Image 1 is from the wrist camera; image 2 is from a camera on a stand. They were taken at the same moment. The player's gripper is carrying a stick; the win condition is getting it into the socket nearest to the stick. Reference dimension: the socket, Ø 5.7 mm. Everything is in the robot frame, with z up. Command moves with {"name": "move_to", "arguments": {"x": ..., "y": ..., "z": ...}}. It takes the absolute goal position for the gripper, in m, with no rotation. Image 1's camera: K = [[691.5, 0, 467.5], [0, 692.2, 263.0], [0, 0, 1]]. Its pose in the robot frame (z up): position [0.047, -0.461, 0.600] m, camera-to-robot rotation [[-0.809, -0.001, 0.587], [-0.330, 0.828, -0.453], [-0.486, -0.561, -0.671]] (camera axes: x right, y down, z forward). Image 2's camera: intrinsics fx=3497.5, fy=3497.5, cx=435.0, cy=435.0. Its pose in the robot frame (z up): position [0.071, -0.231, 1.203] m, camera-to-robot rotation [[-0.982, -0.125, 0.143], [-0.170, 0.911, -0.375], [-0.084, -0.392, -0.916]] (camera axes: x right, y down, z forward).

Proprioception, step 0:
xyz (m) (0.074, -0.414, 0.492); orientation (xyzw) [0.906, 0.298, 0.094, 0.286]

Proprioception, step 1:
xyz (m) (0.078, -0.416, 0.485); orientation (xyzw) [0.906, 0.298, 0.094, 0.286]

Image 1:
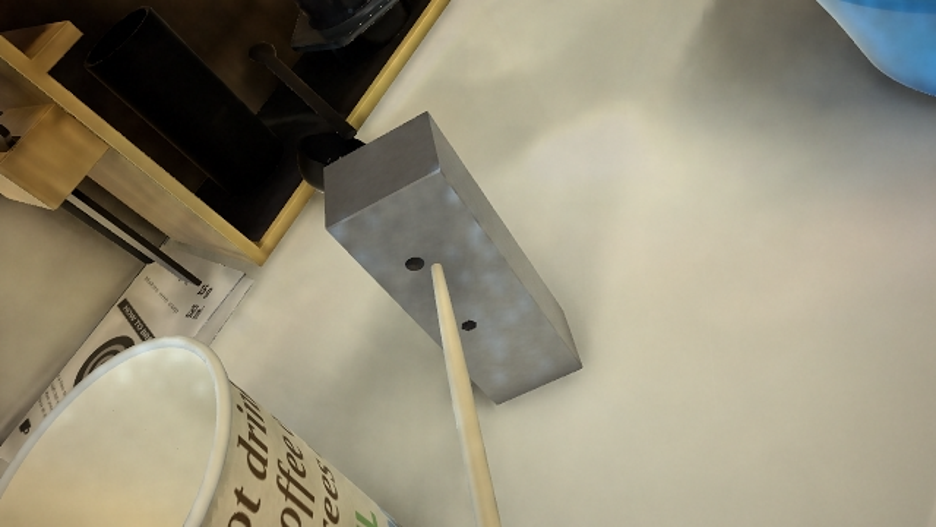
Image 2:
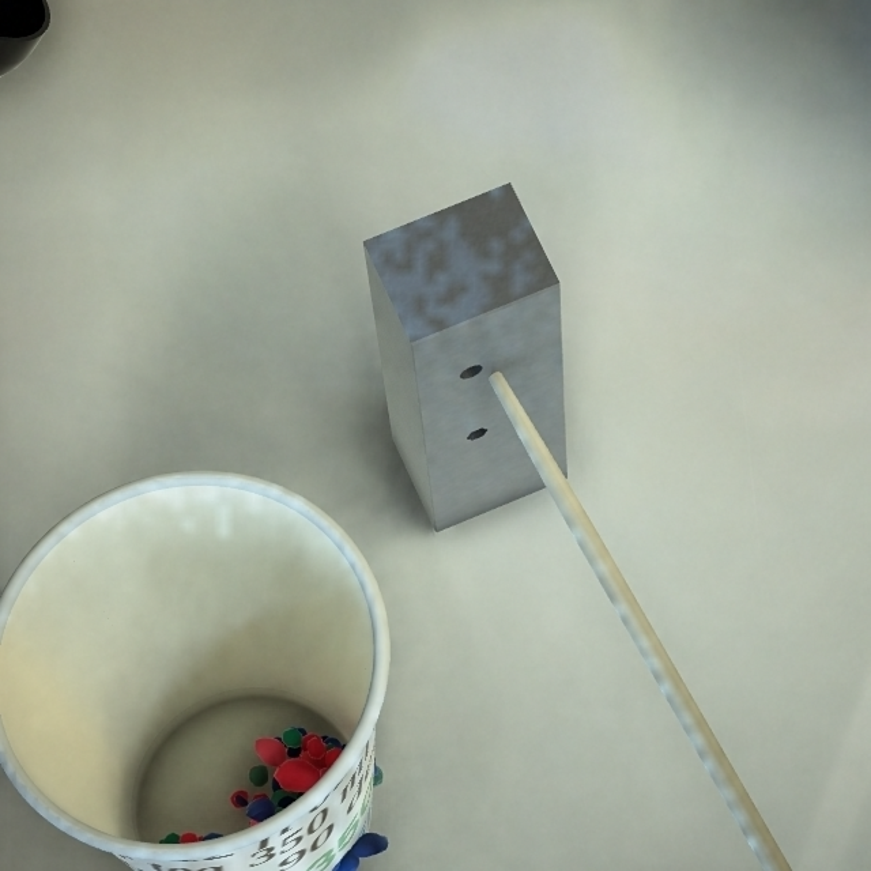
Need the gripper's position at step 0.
(0.074, -0.414, 0.492)
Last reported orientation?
[0.906, 0.298, 0.094, 0.286]
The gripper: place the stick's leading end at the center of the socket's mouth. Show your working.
Now at (0.078, -0.416, 0.485)
Move by (0.005, 0.002, 0.004)
x: 0.078 + 0.005 = 0.083
y: -0.416 + 0.002 = -0.414
z: 0.485 + 0.004 = 0.489
=> {"name": "move_to", "arguments": {"x": 0.083, "y": -0.414, "z": 0.489}}
